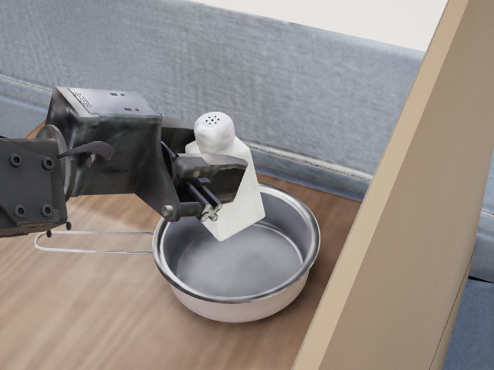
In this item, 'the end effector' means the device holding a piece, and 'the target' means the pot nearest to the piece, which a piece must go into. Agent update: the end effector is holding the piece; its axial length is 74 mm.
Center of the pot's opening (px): [235, 236]
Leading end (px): [228, 214]
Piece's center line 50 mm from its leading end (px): [218, 153]
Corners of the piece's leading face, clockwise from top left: [191, 212], [236, 188], [266, 217], [220, 243]
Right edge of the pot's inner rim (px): [313, 229]
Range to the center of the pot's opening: 43.6 cm
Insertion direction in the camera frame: [0.05, 0.74, 0.67]
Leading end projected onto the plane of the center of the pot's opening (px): [228, 219]

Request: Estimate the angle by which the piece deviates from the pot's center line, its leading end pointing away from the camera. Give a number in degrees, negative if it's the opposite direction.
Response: 1

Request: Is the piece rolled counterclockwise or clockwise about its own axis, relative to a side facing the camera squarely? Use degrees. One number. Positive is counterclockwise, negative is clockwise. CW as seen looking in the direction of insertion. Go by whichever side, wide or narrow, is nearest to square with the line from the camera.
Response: 26

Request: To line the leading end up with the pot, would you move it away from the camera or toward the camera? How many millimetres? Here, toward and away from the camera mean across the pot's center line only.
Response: Toward, 15.5 mm

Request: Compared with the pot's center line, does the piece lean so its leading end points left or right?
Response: Right

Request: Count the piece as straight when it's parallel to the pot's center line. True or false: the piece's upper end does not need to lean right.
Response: false
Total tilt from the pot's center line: 3 deg
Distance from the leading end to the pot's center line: 15.8 mm
